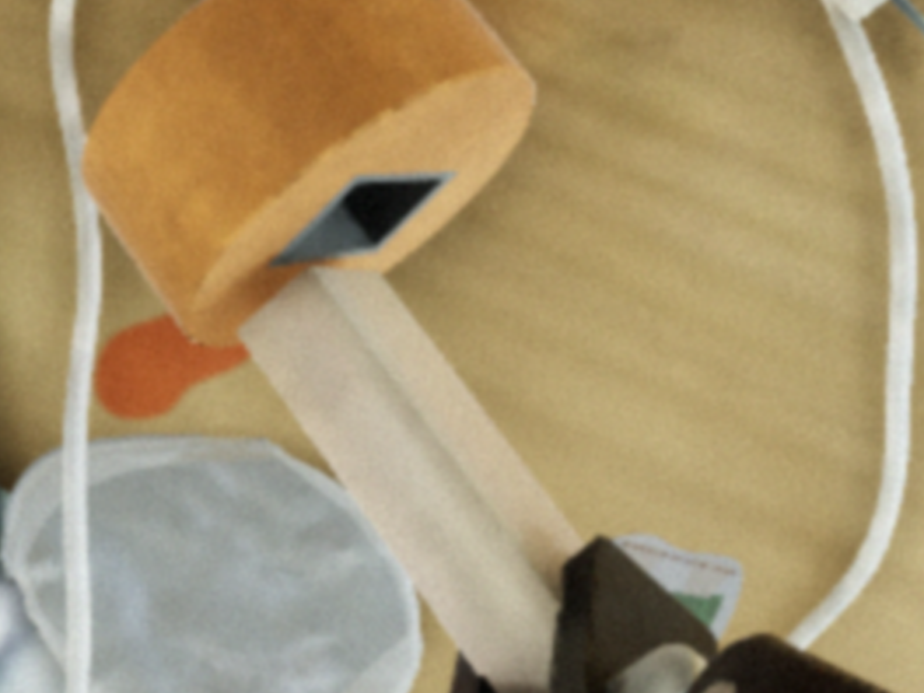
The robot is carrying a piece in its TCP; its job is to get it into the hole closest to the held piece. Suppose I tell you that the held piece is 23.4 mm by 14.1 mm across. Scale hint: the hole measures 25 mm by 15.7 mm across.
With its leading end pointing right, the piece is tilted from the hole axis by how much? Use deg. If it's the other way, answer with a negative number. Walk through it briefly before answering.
Leading end at [309, 298]
50 mm back along its center line: [528, 599]
If it were straight, that would be at [527, 600]
The difference has a component of 1.8 px right
At about 7.78 px/mm, that's 1.8 / 7.78 = 0.2 mm
Its back end leans asin(0.2 / 50) = 0° that way
So: 0

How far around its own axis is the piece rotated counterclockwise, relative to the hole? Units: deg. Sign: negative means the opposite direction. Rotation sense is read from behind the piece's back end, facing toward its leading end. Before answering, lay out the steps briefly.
Across its leading end, its midline runs from [273, 330] to [345, 266]
Matched to the hole, that would run from [277, 330] to [341, 266]
So it's rolled about 9° clockwise
So: -9

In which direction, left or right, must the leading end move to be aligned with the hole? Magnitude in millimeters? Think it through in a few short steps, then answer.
Leading end at [309, 298], hole at [367, 217]
Gap along the axis ≈ 4.8 mm
Pushed straight in, it lands at [289, 272]
Its miss has a component of 94.5 px left
Scale that way ≈ 7.15 px/mm
Offset = 94.5 / 7.15 = 13.2 mm
So: right, 13.2 mm

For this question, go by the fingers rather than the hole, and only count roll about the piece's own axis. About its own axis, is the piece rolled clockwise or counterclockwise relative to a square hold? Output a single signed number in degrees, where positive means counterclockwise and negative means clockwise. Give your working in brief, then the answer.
Across its leading end, its midline runs from [273, 330] to [345, 266]
Square in the fingers, that would run from [277, 330] to [342, 266]
So it's rolled about 8° clockwise
So: -8

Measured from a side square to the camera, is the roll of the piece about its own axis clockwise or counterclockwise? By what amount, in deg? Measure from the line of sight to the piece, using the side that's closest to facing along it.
counterclockwise, 20°
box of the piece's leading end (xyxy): [233, 263, 378, 331]
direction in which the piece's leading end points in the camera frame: [-0.59, -0.76, 0.27]
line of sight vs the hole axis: 73°
